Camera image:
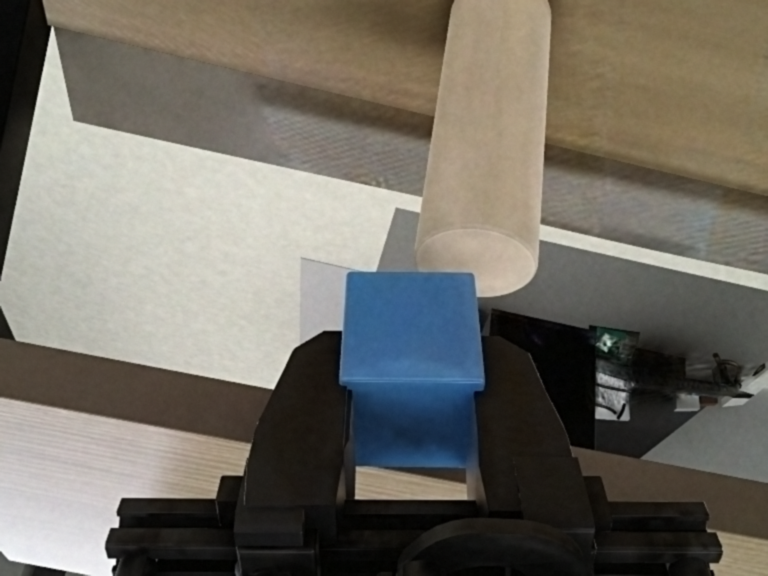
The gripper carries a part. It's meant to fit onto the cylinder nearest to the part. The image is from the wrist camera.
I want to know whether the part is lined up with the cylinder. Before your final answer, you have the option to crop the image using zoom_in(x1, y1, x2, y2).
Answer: zoom_in(180, 110, 610, 540)
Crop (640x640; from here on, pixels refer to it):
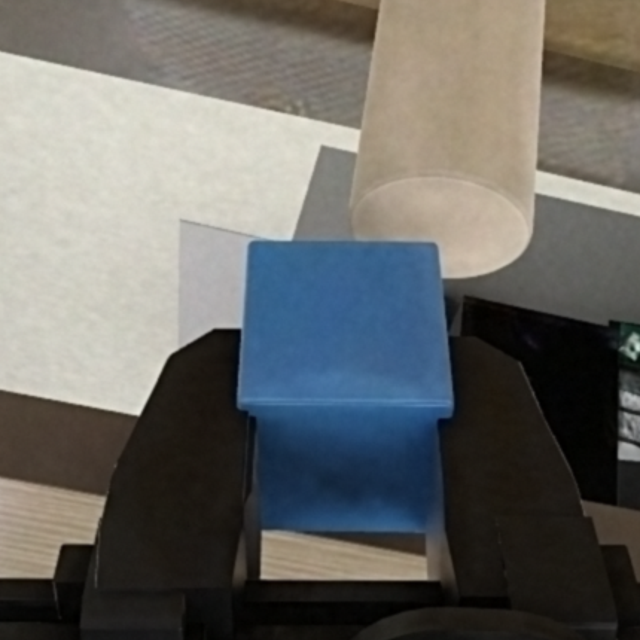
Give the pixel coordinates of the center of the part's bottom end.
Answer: (340, 309)
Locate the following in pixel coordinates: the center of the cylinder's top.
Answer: (438, 231)
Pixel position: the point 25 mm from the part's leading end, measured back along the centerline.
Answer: (342, 442)
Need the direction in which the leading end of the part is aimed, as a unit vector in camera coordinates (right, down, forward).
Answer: [0.01, -0.69, 0.72]
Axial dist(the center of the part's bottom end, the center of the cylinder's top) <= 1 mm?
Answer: No
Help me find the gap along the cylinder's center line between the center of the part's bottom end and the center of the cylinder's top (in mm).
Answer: 20 mm
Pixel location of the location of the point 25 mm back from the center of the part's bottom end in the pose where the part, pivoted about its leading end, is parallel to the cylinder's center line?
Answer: (317, 463)
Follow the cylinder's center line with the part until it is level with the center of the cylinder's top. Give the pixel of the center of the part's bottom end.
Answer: (357, 200)
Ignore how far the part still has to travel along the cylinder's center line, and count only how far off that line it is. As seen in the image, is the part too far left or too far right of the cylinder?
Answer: Too far left
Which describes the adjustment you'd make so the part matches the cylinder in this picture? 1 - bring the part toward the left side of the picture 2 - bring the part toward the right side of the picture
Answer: 2
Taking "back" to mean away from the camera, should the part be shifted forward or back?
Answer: back
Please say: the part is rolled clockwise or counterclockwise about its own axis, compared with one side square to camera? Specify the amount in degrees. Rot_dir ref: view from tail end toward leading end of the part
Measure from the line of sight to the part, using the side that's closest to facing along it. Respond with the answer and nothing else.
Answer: Clockwise, 2°
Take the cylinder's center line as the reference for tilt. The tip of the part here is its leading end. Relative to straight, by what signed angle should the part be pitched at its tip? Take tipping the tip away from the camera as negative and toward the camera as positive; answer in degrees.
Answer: +14°
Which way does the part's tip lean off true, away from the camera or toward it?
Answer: Away
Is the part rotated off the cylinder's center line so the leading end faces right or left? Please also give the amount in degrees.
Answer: Left, 7°
